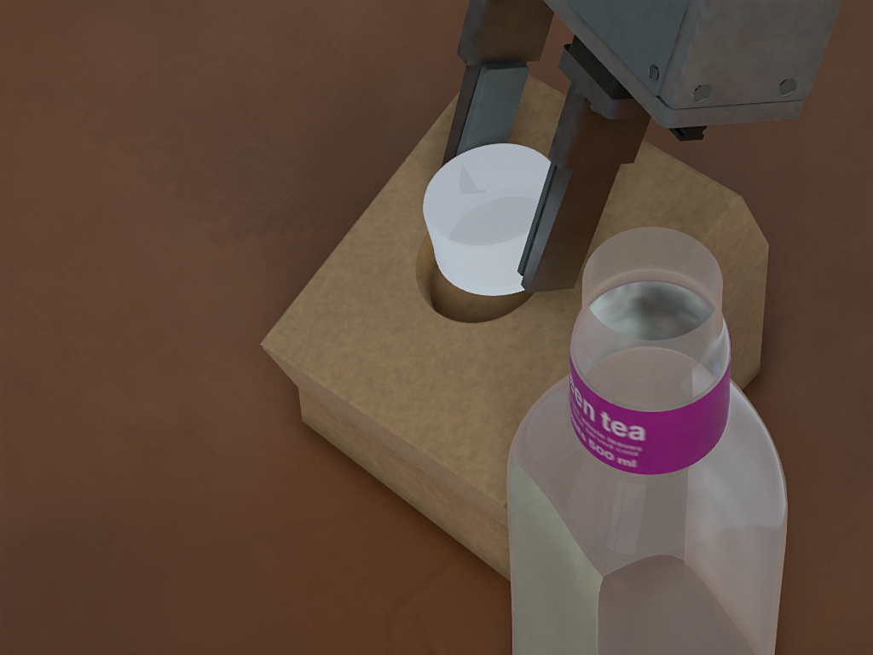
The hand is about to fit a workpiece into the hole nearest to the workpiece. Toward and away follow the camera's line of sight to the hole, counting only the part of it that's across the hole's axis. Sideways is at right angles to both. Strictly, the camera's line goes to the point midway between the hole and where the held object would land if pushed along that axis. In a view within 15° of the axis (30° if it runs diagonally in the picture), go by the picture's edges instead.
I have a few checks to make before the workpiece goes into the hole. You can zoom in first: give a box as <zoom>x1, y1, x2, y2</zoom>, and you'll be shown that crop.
<zoom>320, 110, 670, 460</zoom>
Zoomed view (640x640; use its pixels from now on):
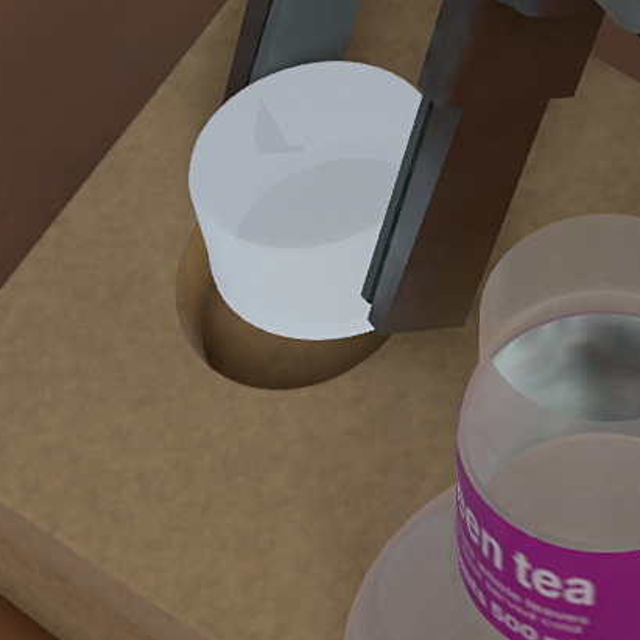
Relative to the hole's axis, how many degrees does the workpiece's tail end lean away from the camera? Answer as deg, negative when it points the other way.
+8.7
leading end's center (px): [338, 240]
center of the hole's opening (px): [298, 271]
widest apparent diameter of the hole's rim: 262 px
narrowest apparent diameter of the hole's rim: 218 px
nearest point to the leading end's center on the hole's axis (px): [276, 241]
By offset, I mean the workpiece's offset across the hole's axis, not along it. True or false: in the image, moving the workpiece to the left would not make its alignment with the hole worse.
True
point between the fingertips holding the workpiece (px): [338, 225]
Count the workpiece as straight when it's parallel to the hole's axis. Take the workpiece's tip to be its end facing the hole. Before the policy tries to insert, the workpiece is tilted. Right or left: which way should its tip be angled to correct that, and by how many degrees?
Right, 12.8 degrees
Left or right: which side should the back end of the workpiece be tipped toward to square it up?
Left
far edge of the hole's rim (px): [235, 182]
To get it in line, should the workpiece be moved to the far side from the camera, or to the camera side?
To the far side from the camera, 7 mm.
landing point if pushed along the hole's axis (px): [360, 270]
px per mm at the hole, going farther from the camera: 5.3
